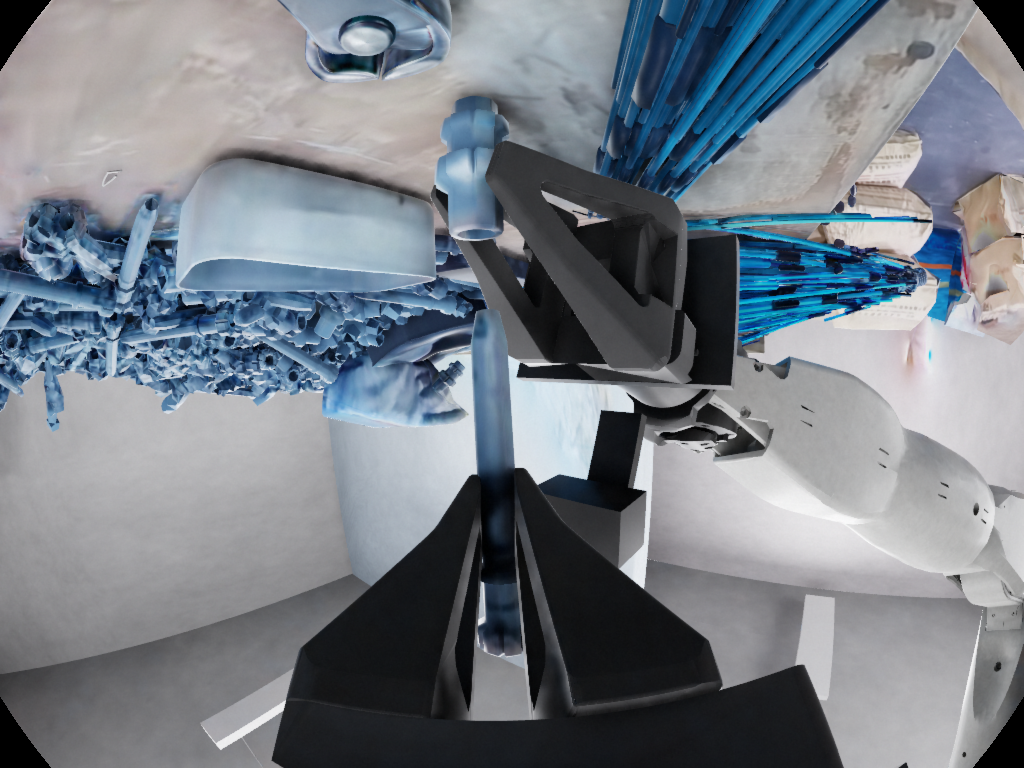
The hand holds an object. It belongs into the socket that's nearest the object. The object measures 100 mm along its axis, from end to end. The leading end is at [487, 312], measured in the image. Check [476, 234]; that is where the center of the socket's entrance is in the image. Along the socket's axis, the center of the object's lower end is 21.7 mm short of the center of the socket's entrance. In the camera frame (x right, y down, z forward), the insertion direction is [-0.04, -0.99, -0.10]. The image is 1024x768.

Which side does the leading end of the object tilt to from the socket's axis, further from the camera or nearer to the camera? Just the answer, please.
further

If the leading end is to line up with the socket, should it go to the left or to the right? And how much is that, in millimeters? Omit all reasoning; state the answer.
left, 2.2 mm

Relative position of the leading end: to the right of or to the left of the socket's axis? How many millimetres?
right, 2.2 mm

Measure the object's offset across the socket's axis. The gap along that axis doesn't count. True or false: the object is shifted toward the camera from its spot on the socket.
False

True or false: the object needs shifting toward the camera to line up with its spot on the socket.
True

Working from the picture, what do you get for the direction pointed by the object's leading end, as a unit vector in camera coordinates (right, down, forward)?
[-0.06, -0.99, 0.09]

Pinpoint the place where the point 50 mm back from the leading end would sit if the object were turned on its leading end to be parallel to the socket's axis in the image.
[495, 480]

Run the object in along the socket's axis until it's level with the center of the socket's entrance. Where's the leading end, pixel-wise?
[484, 239]
